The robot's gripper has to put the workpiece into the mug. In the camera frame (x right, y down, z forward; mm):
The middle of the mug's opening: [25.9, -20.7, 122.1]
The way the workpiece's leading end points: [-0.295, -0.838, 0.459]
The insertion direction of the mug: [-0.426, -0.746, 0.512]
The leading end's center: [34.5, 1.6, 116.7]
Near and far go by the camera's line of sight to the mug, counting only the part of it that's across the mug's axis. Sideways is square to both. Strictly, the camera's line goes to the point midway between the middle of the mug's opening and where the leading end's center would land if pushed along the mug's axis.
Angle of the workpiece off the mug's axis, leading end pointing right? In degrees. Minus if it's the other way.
10
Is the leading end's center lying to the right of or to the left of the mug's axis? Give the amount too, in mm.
Left, 5.6 mm
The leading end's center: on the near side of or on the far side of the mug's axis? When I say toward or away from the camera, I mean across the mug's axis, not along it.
Far side
